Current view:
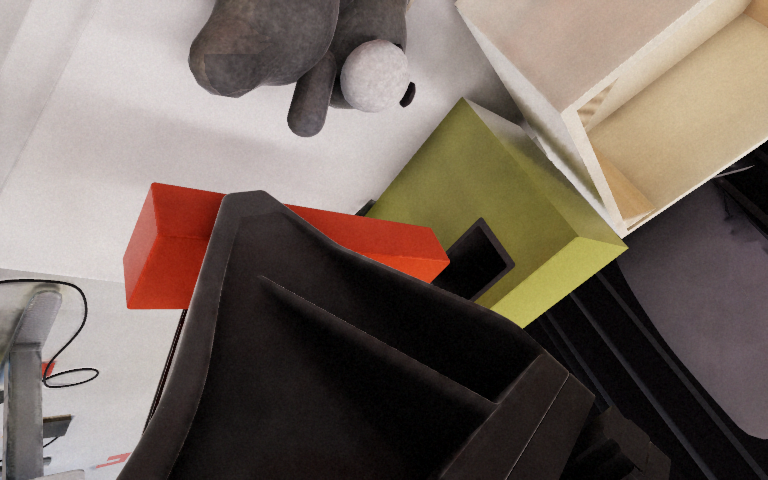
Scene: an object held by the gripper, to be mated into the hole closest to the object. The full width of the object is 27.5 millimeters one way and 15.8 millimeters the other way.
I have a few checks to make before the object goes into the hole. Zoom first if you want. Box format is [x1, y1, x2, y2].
[160, 10, 630, 480]
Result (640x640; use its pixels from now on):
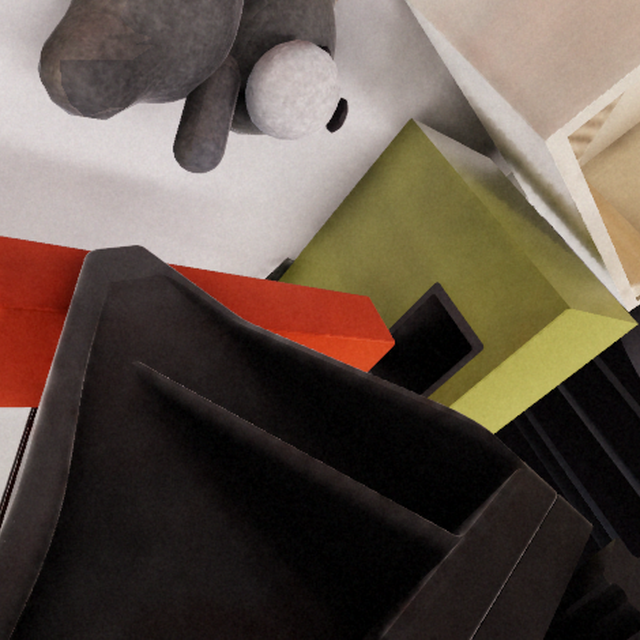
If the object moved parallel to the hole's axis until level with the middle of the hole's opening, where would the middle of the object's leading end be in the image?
[419, 357]
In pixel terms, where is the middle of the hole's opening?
[415, 355]
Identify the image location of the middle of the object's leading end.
[351, 352]
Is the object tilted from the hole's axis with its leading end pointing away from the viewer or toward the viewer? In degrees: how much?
3 degrees toward
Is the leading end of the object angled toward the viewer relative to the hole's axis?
yes
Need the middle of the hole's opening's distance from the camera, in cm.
18.8 cm
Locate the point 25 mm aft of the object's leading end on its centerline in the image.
[276, 346]
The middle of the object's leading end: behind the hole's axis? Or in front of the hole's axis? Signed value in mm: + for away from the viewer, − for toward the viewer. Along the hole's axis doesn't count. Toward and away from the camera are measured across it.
-1.6
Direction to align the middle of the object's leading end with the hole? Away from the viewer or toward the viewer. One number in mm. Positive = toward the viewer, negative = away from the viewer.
-1.6
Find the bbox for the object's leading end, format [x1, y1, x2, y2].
[310, 295, 397, 407]
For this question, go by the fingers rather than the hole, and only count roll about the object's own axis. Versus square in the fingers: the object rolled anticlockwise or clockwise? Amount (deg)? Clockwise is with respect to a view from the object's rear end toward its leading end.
7 degrees clockwise
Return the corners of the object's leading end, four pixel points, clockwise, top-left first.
[369, 295], [397, 343], [333, 407], [310, 360]
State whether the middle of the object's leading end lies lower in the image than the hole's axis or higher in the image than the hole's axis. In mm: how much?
0.4 mm lower
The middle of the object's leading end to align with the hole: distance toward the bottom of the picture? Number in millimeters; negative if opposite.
-0.4
